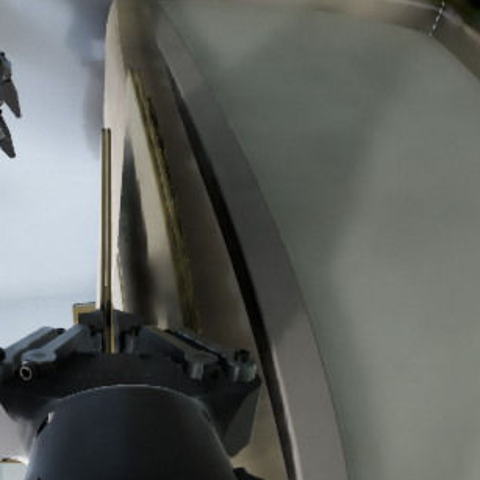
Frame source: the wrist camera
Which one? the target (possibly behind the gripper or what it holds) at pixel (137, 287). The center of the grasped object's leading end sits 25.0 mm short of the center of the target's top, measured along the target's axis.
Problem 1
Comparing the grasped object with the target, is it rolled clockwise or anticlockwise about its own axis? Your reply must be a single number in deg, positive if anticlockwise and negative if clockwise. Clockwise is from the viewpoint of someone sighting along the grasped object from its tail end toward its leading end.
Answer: -3

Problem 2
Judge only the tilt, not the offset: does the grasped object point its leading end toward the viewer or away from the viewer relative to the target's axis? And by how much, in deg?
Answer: 0 deg

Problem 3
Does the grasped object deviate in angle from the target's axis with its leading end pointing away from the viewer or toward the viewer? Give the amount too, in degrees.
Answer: 0 deg

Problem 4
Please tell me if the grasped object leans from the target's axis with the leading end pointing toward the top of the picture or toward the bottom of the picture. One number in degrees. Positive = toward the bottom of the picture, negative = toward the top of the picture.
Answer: 7

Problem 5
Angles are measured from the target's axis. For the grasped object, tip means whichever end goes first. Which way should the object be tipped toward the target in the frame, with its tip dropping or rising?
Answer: rising

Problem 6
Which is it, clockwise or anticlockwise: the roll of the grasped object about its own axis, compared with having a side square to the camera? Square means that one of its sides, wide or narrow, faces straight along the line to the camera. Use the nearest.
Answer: Anticlockwise

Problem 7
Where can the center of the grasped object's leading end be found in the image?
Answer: (106, 288)

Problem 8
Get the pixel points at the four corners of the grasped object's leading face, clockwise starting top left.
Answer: (111, 127), (111, 390), (100, 393), (103, 241)

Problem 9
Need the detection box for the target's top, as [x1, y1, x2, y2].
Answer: [116, 66, 197, 418]

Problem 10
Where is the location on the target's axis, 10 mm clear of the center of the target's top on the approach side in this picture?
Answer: (125, 289)

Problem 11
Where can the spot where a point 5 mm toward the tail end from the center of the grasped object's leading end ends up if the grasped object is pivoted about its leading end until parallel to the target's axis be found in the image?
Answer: (100, 289)

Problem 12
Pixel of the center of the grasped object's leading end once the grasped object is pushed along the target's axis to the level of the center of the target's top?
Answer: (134, 285)
